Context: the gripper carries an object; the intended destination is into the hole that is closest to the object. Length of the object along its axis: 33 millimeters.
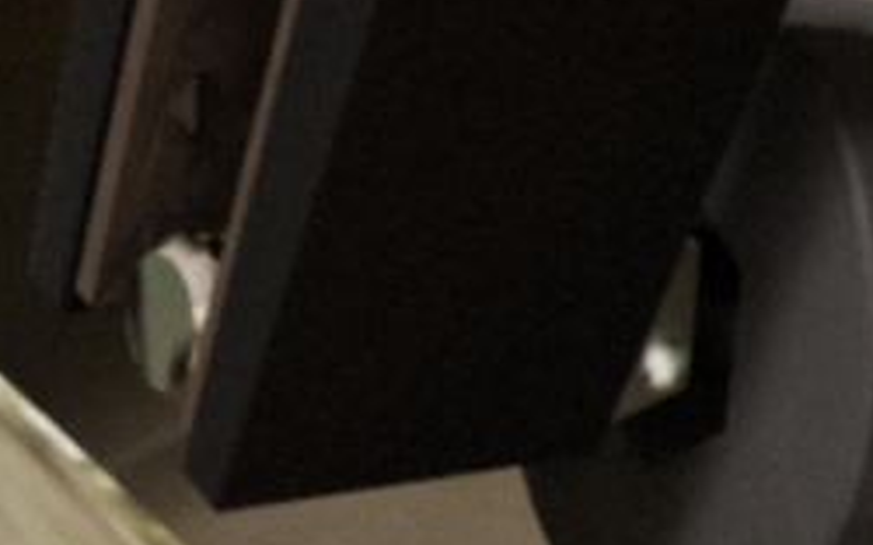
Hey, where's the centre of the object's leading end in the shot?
(623, 292)
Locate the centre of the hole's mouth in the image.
(661, 322)
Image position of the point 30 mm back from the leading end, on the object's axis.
(215, 318)
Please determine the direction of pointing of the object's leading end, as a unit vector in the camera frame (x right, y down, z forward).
[0.67, -0.08, 0.73]
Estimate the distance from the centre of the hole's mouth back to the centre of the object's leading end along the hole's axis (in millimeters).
1 mm
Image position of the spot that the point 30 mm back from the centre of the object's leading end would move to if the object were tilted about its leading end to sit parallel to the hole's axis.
(178, 290)
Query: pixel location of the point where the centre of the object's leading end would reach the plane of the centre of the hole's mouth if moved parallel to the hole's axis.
(641, 293)
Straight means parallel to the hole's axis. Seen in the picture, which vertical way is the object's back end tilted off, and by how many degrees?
Down, 3°
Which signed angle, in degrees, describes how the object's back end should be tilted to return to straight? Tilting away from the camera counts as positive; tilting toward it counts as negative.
+9°
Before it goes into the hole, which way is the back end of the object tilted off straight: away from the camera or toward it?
The back end is tilted 9° toward the camera.
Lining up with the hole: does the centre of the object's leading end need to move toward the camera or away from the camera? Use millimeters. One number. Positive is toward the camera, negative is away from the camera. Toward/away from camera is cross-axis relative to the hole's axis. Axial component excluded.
3
